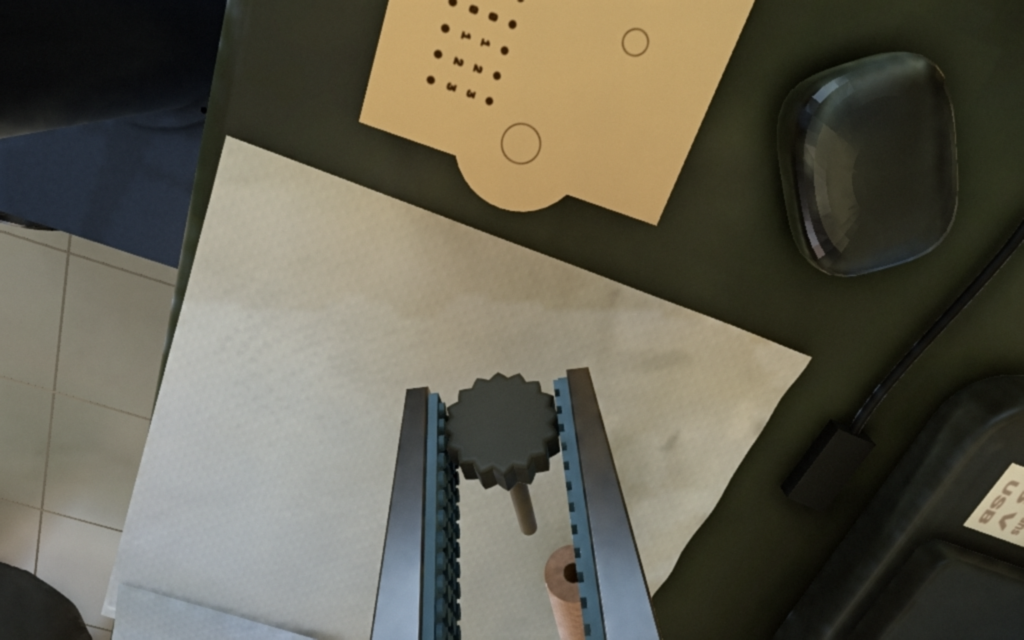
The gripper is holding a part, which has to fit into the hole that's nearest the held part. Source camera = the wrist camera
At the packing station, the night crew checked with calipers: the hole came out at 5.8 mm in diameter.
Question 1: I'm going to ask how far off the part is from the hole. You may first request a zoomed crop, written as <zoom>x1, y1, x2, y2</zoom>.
<zoom>460, 470, 600, 610</zoom>
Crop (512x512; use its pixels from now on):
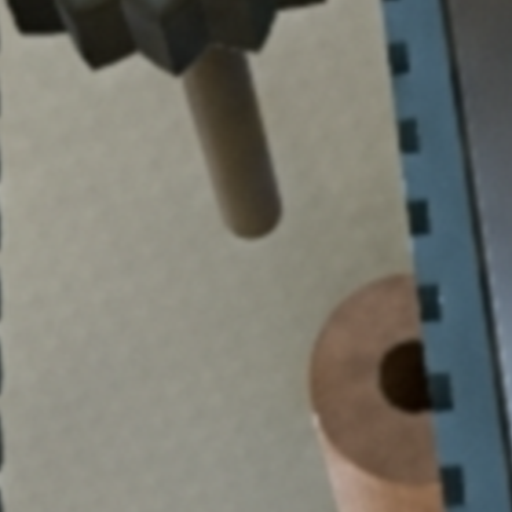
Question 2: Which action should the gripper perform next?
Swing the part's rear end 3° away from the camera, pivoting on its leading end. Move the part 1.0 cm right and 0.6 cm towards the camera. Then guide it straight in.
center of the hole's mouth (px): [414, 376]
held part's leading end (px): [252, 211]
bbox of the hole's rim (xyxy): [379, 340, 450, 412]
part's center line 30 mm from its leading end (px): [207, 41]
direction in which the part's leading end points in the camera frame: [0.12, 0.62, 0.78]
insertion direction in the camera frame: [0.13, 0.65, 0.75]
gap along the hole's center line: 2.4 cm
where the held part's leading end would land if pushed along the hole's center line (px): [285, 333]
